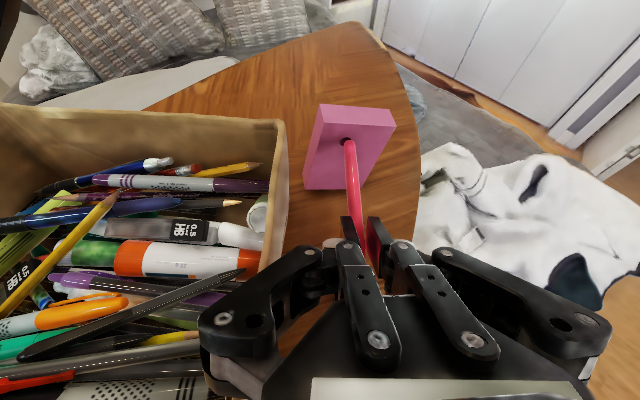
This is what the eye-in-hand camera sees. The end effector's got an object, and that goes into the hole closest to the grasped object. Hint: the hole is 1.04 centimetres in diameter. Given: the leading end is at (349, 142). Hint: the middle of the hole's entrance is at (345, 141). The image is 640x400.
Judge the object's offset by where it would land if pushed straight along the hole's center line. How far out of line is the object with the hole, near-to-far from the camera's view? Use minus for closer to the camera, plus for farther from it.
-6.0 mm
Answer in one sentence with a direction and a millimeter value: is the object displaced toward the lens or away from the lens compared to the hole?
It is displaced 6.0 mm toward the lens.
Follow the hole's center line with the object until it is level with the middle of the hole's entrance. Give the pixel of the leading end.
(347, 135)
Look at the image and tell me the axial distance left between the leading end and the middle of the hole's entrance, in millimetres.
7.2 mm
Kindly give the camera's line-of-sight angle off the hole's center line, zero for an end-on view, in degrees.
47°
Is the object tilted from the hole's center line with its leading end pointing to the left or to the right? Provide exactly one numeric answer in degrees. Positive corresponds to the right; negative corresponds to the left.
9
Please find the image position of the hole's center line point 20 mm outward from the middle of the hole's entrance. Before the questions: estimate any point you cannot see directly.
(350, 159)
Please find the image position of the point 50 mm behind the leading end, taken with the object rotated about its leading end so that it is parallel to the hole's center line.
(364, 193)
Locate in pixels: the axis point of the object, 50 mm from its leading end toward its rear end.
(353, 195)
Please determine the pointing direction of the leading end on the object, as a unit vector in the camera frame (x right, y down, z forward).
[0.00, -0.85, 0.52]
